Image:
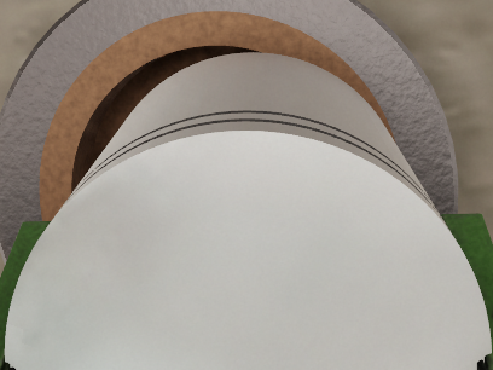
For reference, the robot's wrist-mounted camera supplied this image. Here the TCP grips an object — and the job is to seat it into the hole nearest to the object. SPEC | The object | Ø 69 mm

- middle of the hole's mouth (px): [218, 195]
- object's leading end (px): [253, 201]
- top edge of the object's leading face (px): [253, 52]
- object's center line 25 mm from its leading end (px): [251, 241]
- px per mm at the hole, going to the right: 4.2
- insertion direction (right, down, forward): [0.08, -0.10, 0.99]
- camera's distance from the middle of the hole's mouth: 19.6 cm
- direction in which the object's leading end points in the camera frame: [0.02, -0.18, 0.98]
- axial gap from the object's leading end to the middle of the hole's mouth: 0.3 cm
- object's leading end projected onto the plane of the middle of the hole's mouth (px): [254, 197]
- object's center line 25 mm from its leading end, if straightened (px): [243, 232]
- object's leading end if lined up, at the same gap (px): [216, 198]
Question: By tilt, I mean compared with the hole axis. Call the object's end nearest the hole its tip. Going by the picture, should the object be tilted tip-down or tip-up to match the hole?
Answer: tip-down
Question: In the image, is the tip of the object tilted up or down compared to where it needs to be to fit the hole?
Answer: up
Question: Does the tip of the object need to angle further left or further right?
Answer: Further right
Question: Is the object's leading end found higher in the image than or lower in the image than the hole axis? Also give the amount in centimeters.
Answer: 0.0 cm
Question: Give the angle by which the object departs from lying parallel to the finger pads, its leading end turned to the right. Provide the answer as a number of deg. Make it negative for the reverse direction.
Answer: 0
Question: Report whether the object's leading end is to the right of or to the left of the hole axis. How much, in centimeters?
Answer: right, 0.9 cm
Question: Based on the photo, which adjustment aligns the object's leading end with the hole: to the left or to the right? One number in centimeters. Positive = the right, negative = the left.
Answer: -0.9
